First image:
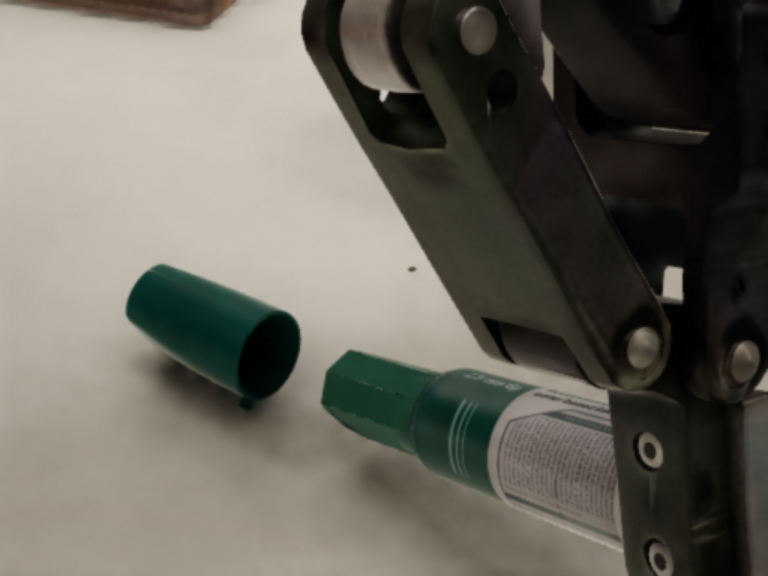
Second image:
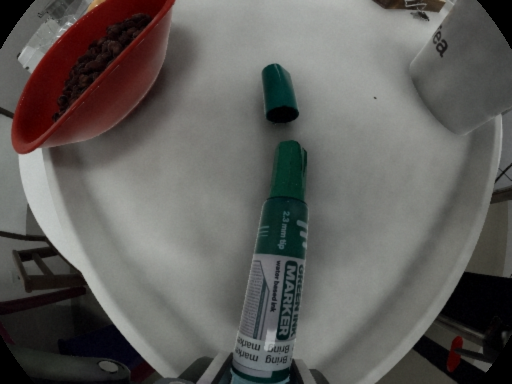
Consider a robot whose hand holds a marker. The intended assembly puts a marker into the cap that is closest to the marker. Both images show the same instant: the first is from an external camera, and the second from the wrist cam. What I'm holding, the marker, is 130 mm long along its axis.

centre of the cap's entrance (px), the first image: [268, 356]
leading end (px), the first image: [355, 389]
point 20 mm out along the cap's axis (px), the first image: [345, 393]
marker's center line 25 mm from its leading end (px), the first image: [438, 416]
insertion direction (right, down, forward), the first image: [-0.75, -0.32, 0.58]
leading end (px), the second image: [291, 150]
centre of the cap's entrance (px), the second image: [282, 115]
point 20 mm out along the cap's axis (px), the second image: [286, 150]
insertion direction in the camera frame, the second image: [-0.06, -0.98, 0.18]
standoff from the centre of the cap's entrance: 20.1 mm
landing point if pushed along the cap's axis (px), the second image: [286, 115]
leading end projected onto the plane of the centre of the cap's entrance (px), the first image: [277, 352]
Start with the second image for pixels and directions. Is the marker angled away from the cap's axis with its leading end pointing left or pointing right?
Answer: right
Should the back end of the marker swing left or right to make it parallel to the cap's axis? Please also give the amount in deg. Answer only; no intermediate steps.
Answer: 10 degrees right
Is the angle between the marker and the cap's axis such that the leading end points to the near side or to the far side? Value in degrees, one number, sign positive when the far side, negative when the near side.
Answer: 16
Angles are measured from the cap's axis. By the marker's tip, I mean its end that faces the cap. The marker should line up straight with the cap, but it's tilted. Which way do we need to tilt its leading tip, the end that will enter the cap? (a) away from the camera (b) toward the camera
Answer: b
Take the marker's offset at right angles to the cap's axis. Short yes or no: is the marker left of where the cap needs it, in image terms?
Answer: No
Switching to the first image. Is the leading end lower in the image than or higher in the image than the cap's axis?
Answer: higher
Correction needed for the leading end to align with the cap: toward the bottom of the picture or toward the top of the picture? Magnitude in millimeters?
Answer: 1.4 mm down
